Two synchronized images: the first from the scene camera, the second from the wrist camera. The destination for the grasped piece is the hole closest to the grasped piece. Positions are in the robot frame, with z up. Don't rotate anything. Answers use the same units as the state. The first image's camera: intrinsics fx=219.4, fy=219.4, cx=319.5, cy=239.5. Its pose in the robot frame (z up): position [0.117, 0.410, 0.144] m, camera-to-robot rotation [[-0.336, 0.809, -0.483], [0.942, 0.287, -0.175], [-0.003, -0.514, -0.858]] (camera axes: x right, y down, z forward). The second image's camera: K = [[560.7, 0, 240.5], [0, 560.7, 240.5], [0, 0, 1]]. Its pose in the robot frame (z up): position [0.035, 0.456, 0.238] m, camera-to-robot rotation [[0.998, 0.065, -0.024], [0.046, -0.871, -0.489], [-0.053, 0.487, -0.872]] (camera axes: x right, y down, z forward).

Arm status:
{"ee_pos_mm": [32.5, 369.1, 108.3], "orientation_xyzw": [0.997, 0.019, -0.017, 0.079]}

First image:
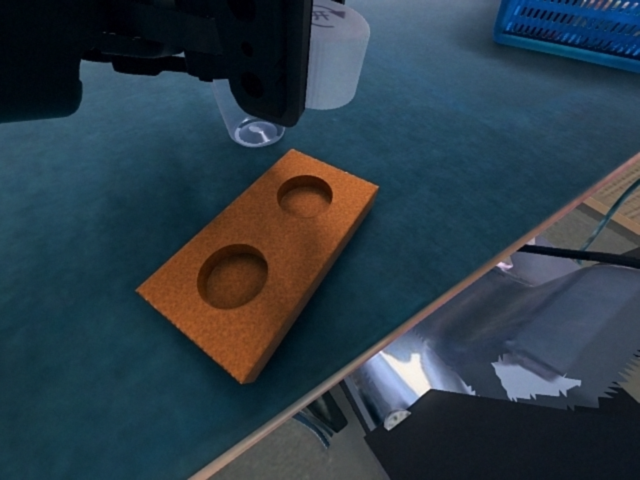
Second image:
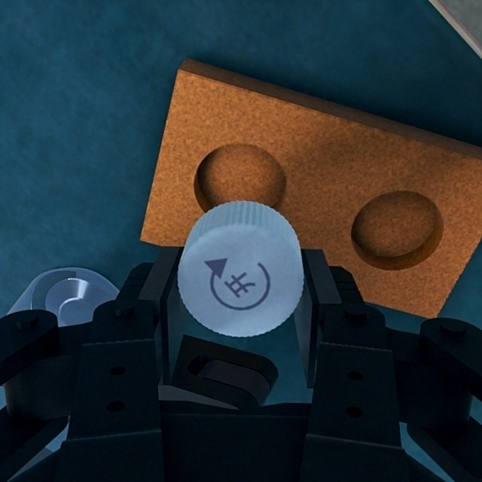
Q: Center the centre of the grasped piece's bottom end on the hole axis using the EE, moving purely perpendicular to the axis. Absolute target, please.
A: [28.6, 359.7, 108.3]
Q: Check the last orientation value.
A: [0.997, 0.019, -0.017, 0.079]
